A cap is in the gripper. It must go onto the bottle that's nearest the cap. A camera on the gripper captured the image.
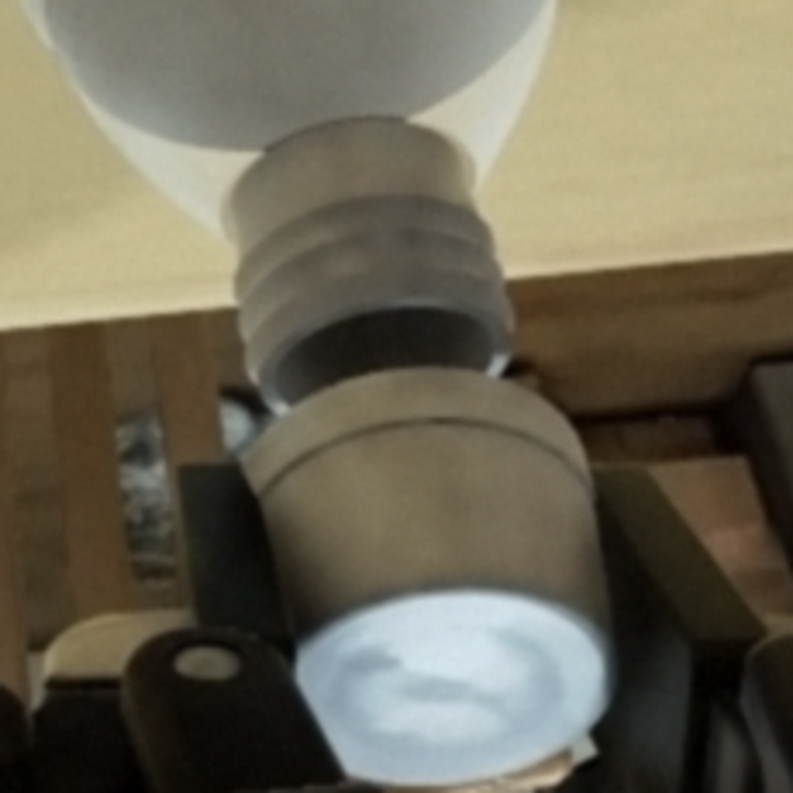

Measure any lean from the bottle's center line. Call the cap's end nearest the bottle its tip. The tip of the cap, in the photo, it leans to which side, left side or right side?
right
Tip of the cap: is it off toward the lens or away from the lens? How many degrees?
Away from the lens, 15°
